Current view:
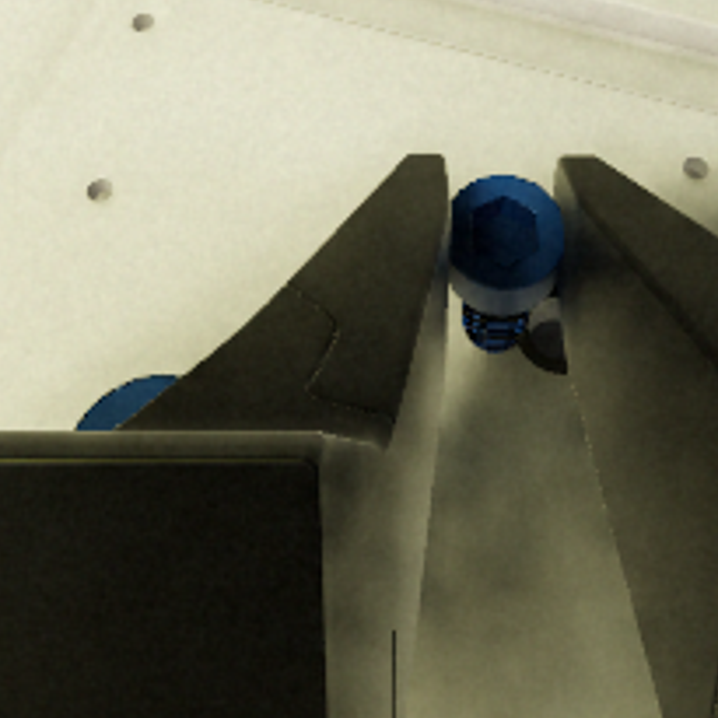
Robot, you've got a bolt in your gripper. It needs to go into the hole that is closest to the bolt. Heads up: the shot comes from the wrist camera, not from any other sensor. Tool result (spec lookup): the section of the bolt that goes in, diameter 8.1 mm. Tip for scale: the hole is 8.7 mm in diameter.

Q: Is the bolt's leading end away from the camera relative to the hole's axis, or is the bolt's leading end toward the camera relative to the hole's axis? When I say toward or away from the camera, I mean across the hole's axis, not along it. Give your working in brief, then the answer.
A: Bottom at [494, 320], hole at [561, 327]
Gap along the axis ≈ 11.8 mm
Pushed straight in, it lands at [491, 350]
Its miss has a component of 37.0 px toward the camera
Scale that way ≈ 7.3 px/mm
Offset = 37.0 / 7.3 = 5.1 mm
Answer: Toward
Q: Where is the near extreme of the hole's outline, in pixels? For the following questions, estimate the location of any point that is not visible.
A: [555, 359]
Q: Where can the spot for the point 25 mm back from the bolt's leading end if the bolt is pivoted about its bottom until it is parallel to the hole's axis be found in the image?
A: [501, 239]
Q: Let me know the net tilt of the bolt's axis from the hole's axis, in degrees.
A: 1°
